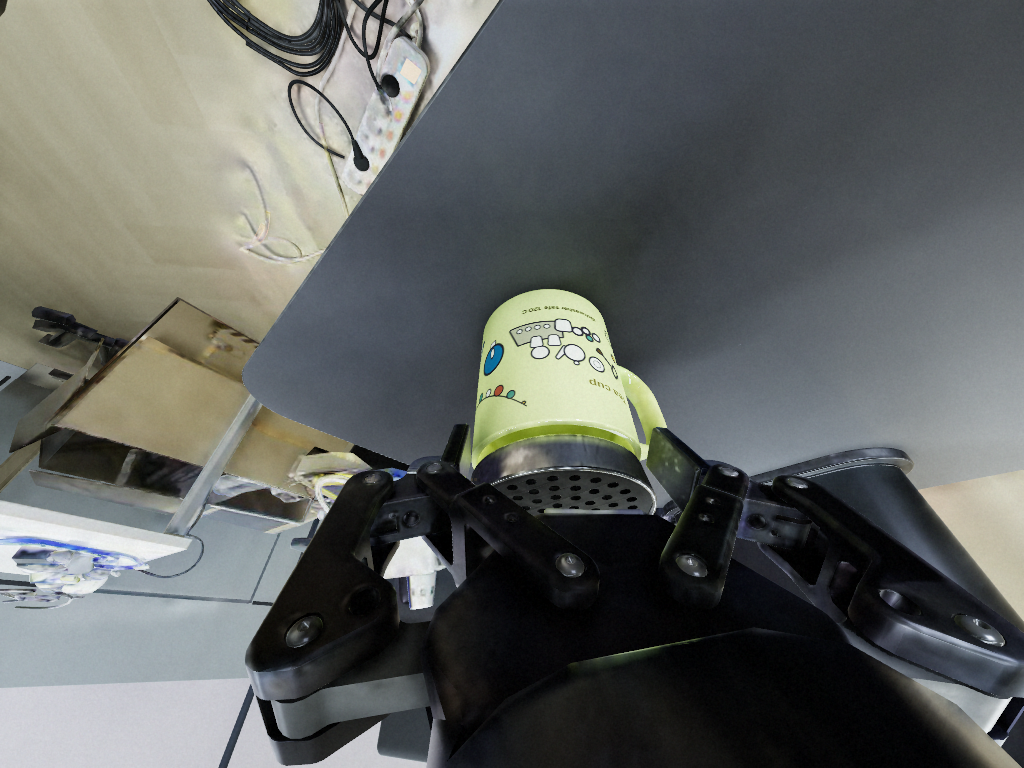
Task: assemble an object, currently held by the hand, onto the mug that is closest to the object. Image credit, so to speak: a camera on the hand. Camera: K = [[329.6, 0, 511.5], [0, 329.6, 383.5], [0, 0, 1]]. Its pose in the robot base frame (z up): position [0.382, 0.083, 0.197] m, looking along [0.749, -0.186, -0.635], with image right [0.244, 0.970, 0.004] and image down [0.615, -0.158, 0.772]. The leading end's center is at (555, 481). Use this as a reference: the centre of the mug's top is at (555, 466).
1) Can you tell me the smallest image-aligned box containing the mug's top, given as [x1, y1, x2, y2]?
[472, 420, 642, 497]
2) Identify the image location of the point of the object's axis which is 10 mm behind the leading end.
(557, 500)
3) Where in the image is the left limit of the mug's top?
(473, 471)
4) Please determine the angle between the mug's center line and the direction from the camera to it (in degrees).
65°
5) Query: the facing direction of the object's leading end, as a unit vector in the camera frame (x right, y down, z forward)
[-0.01, -0.72, 0.70]
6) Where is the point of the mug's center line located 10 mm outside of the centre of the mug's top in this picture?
(557, 485)
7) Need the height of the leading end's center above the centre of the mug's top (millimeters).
6 mm
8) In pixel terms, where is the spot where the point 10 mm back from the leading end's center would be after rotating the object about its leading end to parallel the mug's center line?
(557, 500)
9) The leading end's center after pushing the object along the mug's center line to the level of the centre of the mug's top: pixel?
(554, 469)
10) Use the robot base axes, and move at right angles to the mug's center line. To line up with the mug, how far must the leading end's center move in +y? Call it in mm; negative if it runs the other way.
1
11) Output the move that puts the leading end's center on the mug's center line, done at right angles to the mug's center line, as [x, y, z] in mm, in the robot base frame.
[-3.8, 1.2, 0.0]
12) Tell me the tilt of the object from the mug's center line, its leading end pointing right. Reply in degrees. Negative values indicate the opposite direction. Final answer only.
-1
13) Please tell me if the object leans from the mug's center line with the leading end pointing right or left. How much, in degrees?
Left, 1°
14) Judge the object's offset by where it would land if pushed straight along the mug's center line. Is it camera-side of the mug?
No.
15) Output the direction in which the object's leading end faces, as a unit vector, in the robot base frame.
[0.08, -0.03, -1.00]
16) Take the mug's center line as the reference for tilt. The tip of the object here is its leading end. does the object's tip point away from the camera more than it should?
yes
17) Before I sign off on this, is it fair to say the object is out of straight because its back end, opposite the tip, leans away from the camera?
No
